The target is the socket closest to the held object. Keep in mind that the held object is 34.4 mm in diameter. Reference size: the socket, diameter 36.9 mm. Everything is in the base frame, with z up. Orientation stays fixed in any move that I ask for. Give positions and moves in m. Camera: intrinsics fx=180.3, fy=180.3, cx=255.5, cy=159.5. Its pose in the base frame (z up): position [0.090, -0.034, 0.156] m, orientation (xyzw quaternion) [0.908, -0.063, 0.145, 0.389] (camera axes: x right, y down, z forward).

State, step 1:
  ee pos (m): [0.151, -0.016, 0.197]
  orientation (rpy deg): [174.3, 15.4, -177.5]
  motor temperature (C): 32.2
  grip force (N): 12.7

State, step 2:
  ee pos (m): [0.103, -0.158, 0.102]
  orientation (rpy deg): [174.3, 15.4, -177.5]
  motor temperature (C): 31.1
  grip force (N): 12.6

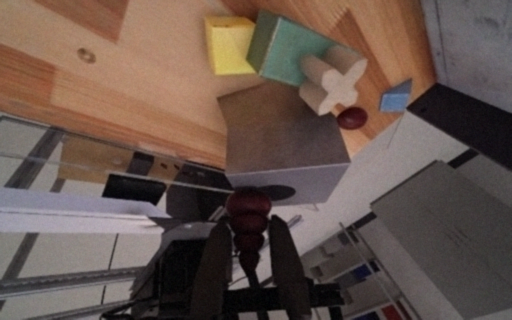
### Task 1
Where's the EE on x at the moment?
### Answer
0.103 m
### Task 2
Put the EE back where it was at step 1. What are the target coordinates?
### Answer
[0.151, -0.016, 0.197]
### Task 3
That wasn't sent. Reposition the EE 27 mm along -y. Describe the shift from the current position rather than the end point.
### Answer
[0.000, -0.027, 0.000]
